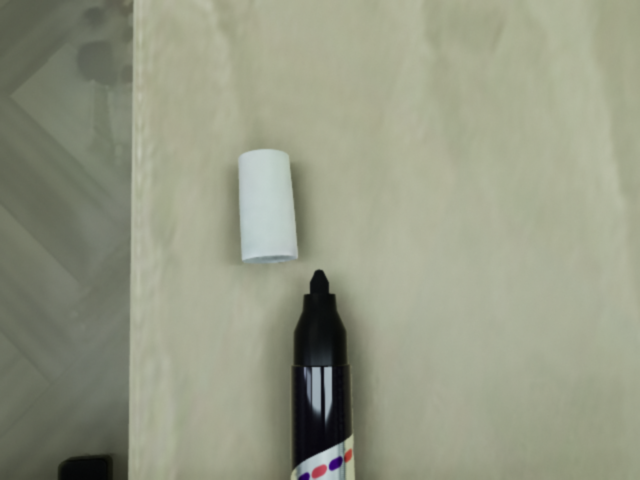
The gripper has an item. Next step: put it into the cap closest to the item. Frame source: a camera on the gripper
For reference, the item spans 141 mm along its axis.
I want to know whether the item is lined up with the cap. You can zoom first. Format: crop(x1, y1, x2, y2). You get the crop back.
crop(200, 180, 430, 410)
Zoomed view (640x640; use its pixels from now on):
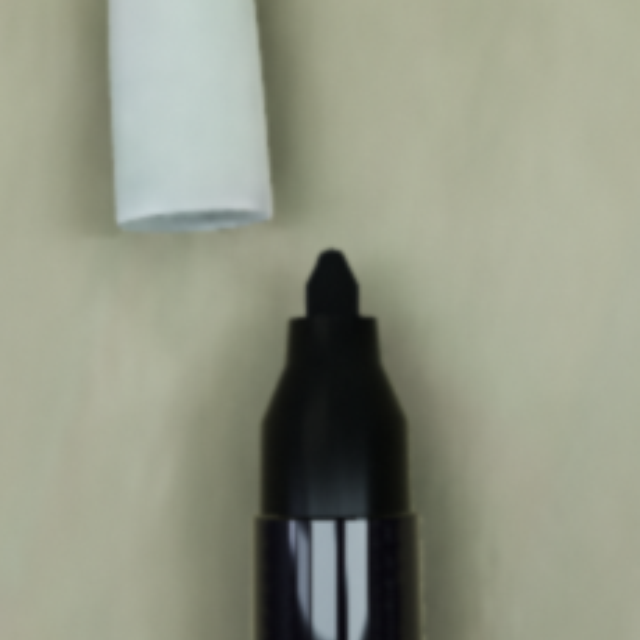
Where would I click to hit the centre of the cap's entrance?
(195, 221)
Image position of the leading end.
(331, 248)
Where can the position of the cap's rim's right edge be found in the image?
(271, 215)
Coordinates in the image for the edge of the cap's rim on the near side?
(190, 211)
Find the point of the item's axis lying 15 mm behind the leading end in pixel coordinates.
(334, 417)
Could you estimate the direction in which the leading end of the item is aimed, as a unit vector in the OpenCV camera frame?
[-0.02, -0.98, 0.19]
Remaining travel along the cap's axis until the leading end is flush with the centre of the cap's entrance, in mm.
3.8 mm
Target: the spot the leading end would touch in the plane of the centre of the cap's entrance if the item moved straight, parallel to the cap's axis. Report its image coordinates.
(328, 206)
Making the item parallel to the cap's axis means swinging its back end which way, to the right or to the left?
right
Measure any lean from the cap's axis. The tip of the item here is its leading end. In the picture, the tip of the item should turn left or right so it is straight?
left
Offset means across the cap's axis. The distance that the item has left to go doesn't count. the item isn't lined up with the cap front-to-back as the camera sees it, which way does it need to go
back, away from the camera
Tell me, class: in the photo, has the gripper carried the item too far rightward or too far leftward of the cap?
It has carried it too far rightward.
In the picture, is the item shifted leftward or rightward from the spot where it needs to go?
It's shifted rightward.
